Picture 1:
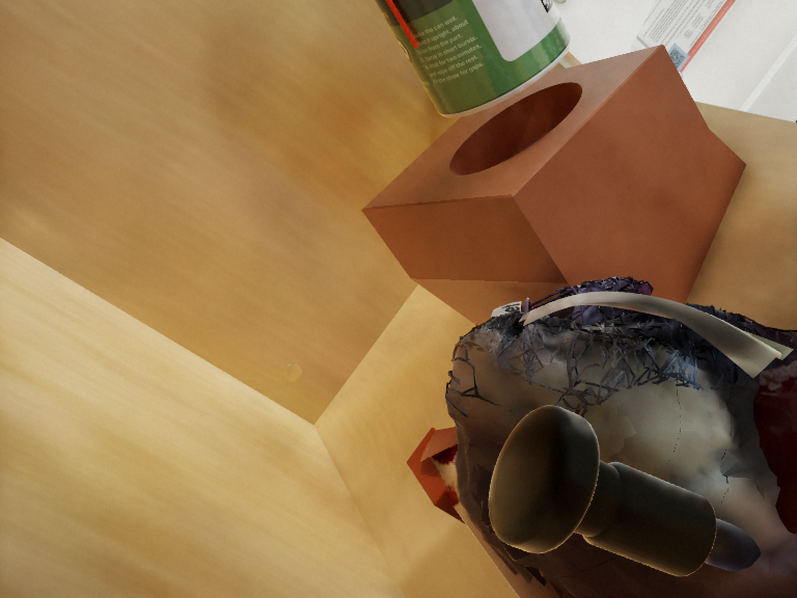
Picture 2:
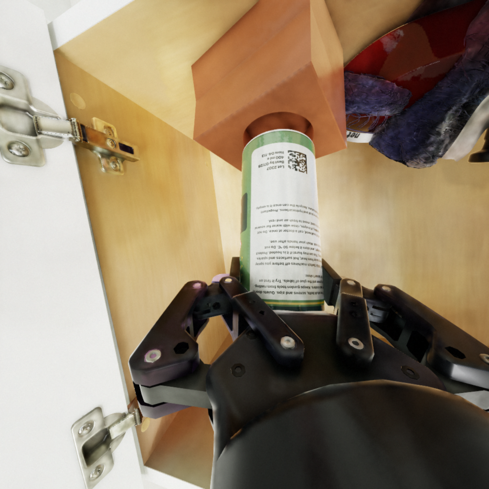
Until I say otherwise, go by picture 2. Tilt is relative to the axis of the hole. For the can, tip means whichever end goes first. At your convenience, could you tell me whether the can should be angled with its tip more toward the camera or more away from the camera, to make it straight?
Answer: Toward
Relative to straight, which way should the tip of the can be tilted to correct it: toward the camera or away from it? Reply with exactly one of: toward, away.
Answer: toward
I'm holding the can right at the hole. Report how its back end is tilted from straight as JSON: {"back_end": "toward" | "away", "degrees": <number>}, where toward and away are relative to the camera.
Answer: {"back_end": "toward", "degrees": 3}
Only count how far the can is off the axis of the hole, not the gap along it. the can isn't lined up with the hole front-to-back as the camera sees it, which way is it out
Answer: forward, toward the camera
